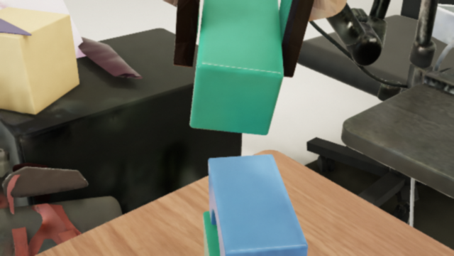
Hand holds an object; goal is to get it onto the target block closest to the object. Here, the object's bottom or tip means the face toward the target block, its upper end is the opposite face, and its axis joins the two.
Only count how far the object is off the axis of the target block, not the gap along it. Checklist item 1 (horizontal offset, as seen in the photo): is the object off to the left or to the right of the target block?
Left

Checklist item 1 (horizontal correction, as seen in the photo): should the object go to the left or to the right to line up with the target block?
Right

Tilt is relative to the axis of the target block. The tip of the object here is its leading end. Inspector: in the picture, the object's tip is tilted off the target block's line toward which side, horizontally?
Left

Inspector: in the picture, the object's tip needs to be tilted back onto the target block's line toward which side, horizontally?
Right

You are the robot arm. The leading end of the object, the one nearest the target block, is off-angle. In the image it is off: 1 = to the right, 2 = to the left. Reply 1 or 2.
2

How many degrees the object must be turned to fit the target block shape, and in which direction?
8° counterclockwise

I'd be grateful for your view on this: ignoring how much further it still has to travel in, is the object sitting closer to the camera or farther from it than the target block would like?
farther

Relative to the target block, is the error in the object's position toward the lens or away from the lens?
Away from the lens

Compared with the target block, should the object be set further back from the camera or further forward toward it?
Further forward

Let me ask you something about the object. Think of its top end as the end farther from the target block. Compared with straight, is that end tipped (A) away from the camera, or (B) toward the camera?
B
